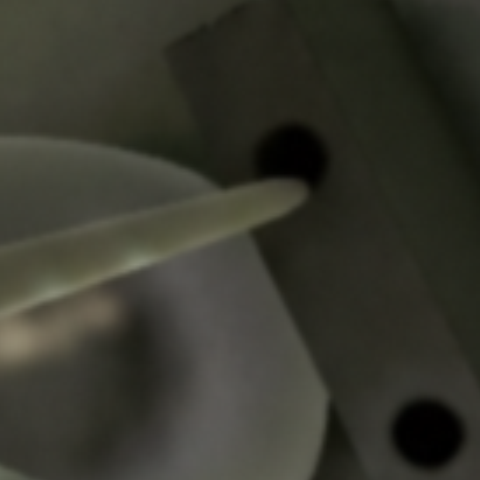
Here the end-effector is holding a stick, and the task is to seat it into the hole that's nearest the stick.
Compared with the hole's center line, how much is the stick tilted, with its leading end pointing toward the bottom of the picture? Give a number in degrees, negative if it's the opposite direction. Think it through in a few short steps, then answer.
Leading end at (300, 189)
50 mm back along its center line: (216, 216)
If it were straight, that would be at (169, 201)
The difference has a component of 18.0 px toward the bottom of the picture
At about 7.91 px/mm, that's 18.0 / 7.91 = 2.3 mm
Its tail end leans asin(2.3 / 50) = 3° that way, so its leading end points toward the top of the picture
So: -3

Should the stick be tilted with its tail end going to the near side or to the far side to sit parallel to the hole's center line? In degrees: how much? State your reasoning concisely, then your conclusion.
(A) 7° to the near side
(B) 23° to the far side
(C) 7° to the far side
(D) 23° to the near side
If it were straight, the stick would be seen about 19° from end-on
It's seen about 12° from end-on
Its tail end leans 19 - 12 = 7° to the near side, so its leading end points to the far side
So: C

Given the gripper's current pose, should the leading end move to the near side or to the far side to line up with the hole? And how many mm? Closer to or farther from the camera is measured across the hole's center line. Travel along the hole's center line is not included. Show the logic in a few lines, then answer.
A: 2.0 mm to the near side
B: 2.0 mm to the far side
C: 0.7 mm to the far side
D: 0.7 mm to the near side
Leading end at (300, 189), hole at (291, 160)
Gap along the axis ≈ 2.3 mm
Pushed straight in, it lands at (306, 189)
Its miss has a component of 13.3 px to the near side
Scale that way ≈ 6.81 px/mm
Offset = 13.3 / 6.81 = 2.0 mm
So: B
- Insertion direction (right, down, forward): [0.57, -0.05, 0.82]
